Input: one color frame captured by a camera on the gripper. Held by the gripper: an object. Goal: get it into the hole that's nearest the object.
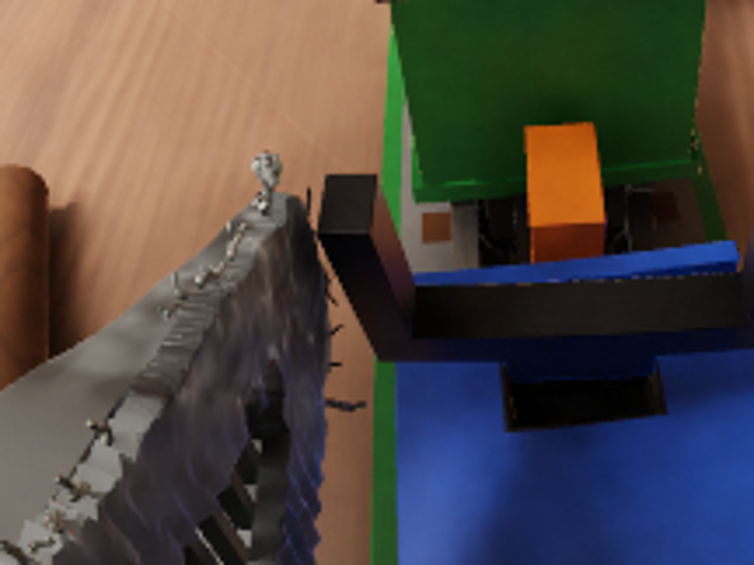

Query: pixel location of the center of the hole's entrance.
(582, 389)
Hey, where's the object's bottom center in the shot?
(581, 358)
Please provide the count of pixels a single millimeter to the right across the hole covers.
6.7
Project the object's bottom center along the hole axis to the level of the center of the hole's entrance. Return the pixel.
(581, 390)
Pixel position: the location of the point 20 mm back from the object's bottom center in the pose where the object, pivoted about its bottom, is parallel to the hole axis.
(581, 281)
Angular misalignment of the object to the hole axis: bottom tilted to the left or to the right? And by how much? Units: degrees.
1° right
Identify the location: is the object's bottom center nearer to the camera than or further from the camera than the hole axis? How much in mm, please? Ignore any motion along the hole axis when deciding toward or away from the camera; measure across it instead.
0.0 mm
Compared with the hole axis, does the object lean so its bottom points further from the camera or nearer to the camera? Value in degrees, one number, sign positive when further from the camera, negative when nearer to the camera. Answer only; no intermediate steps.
7
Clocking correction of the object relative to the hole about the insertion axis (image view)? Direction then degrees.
CCW 5 deg
